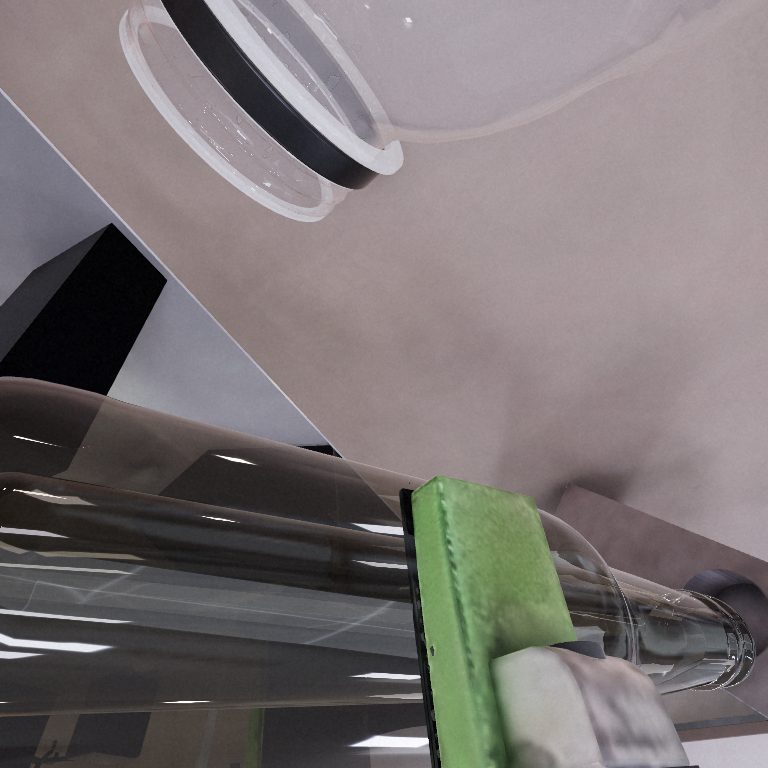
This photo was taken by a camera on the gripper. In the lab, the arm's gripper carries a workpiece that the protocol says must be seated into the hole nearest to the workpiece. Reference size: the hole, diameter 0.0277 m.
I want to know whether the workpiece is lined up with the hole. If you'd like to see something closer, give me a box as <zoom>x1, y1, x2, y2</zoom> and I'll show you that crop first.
<zoom>518, 518, 768, 768</zoom>
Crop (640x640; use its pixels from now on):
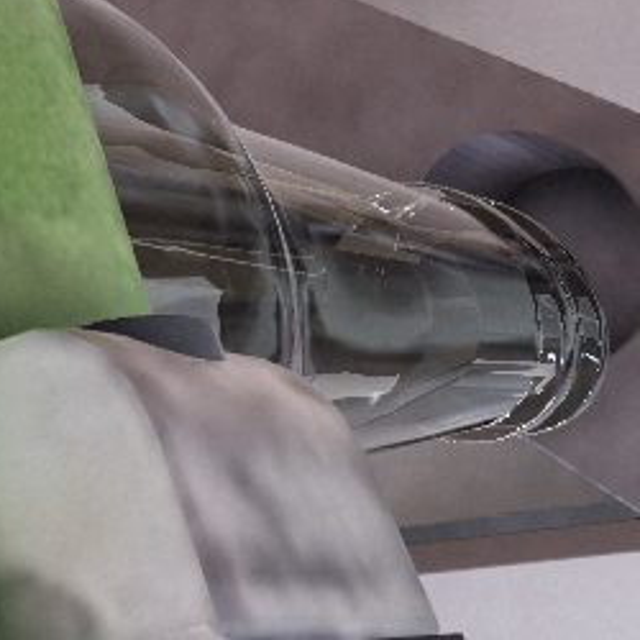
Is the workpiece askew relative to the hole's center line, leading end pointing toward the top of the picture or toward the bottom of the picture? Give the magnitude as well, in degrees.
7.9° up
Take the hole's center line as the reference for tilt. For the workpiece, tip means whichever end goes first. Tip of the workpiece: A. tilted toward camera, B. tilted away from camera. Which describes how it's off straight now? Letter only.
B
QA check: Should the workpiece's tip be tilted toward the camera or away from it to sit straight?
The tip should be tilted 2.6° toward the camera.
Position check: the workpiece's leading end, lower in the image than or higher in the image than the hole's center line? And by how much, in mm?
9.0 mm lower
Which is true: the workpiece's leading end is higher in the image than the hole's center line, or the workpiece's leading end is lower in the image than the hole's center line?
lower
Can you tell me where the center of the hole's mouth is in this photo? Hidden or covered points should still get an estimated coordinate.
x=524, y=244
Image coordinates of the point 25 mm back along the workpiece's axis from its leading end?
x=383, y=302
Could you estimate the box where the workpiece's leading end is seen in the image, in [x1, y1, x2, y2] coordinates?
[384, 199, 614, 433]
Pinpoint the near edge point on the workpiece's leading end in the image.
x=612, y=365
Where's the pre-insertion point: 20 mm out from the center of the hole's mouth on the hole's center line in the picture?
x=441, y=206
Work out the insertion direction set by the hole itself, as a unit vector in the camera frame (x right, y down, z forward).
[0.79, 0.43, 0.44]
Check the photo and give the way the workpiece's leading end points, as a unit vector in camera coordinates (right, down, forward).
[0.81, 0.30, 0.50]
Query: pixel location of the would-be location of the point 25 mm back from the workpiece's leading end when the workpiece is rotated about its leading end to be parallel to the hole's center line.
x=380, y=267
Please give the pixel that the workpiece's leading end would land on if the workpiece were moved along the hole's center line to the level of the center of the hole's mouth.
x=510, y=318
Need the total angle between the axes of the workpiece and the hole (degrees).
8.3
